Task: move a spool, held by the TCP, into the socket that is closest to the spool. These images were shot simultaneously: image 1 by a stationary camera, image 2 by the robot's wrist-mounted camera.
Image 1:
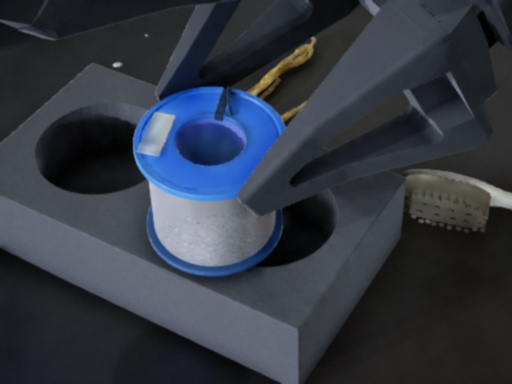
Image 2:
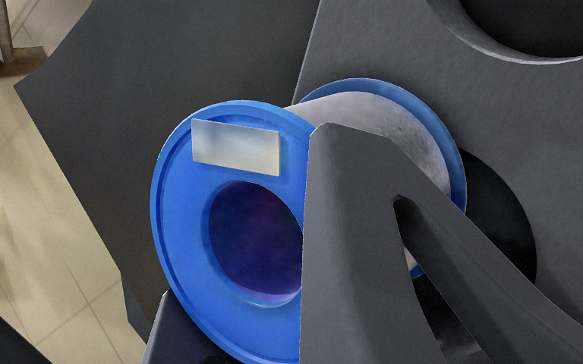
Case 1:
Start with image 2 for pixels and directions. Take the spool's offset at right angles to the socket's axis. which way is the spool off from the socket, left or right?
left
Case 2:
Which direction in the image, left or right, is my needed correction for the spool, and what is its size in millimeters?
Right, 11.3 mm
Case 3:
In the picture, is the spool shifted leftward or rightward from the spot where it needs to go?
It's shifted leftward.
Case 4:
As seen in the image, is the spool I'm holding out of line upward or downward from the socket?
upward
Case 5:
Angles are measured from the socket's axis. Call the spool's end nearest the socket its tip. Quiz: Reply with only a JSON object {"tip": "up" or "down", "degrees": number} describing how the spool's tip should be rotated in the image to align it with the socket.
{"tip": "down", "degrees": 2}
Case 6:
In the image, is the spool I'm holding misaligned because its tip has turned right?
Yes
